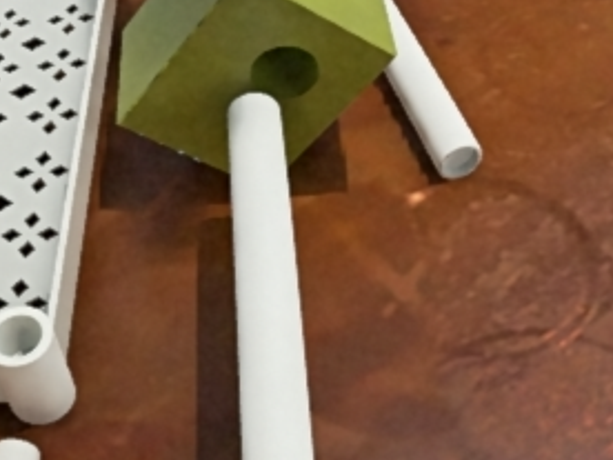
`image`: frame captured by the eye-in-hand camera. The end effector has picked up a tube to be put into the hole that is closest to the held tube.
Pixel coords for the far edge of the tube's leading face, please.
(255, 132)

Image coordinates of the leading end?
(253, 113)

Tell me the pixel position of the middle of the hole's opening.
(284, 73)

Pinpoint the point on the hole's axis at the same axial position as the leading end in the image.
(286, 88)

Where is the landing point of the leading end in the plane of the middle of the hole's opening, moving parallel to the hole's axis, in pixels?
(252, 97)

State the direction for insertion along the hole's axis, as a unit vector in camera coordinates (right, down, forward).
[0.03, -0.67, 0.74]

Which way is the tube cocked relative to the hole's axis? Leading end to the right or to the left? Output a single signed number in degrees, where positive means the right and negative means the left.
0

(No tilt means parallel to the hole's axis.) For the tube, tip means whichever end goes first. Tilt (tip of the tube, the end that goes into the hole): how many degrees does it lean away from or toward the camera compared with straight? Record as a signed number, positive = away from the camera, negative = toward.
3°

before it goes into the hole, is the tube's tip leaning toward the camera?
no

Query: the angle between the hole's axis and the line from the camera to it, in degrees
41 degrees

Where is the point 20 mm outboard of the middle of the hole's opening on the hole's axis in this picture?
(289, 119)

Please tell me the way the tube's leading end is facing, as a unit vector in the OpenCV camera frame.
[0.03, -0.64, 0.77]

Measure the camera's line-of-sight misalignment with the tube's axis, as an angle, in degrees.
41 degrees

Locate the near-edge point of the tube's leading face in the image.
(251, 93)

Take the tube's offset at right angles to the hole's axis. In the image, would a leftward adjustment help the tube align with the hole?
No

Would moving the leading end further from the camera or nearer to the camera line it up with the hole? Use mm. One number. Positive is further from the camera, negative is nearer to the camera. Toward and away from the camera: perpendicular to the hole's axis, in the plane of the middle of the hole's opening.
-8.8
